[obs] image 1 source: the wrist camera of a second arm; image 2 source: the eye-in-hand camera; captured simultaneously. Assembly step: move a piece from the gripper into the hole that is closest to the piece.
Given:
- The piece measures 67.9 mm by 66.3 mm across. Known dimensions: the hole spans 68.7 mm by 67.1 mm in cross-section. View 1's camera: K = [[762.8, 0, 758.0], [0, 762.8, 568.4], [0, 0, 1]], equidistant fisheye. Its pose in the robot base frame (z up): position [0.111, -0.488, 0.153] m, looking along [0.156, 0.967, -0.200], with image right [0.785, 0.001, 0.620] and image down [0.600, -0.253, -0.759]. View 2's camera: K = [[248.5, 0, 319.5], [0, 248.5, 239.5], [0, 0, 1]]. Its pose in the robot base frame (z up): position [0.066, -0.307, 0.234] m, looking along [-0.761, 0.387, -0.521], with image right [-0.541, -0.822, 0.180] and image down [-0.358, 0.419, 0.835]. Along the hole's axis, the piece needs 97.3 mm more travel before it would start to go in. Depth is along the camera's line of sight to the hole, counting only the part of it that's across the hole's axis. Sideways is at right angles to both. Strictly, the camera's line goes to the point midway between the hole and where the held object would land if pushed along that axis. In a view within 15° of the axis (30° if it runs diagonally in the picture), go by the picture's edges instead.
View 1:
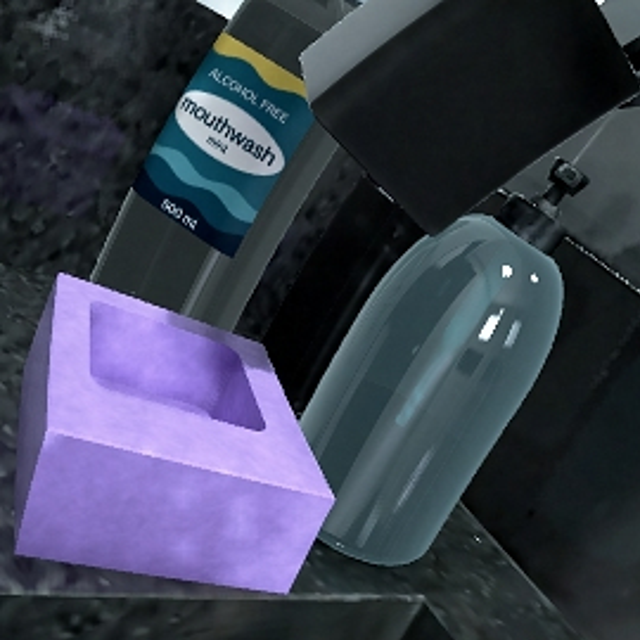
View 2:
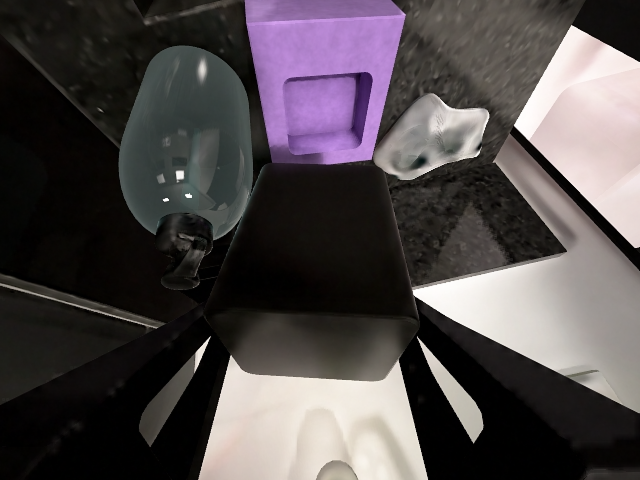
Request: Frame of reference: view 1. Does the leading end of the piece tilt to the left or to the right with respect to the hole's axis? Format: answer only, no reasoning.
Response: Left
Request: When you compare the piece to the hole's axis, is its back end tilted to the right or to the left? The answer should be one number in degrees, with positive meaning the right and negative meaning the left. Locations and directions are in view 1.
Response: +16.6
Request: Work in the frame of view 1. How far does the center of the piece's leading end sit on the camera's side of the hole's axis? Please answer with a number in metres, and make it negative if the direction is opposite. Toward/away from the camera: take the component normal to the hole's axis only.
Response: -0.0073
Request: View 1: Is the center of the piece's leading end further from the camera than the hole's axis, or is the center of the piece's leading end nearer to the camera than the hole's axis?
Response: Further
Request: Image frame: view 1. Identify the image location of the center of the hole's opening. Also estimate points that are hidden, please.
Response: (173, 363)
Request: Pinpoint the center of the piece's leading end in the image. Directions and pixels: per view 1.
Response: (363, 143)
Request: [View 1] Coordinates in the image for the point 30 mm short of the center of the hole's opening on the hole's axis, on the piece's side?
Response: (208, 287)
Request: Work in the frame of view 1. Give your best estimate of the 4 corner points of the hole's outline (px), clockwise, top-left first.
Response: (89, 297), (236, 348), (270, 435), (90, 384)
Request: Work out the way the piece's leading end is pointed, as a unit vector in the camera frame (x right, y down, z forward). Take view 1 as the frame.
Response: [-0.82, 0.57, 0.07]
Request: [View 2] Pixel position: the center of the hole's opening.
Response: (327, 118)
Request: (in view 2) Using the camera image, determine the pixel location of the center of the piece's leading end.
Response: (322, 212)
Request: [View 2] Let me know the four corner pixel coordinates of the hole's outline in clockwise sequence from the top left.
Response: (281, 78), (374, 71), (360, 148), (289, 155)
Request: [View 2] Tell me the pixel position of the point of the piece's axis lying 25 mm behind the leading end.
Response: (320, 241)
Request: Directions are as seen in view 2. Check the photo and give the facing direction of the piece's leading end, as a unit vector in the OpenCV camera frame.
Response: [0.05, -0.72, 0.69]
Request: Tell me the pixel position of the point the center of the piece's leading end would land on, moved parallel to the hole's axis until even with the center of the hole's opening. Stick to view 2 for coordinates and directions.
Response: (300, 120)
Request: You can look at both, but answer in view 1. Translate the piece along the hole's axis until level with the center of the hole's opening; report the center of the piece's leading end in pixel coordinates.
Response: (225, 380)
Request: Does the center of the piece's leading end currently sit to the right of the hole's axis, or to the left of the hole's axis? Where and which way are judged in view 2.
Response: Left
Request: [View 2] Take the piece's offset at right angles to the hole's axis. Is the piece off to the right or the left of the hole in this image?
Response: The left
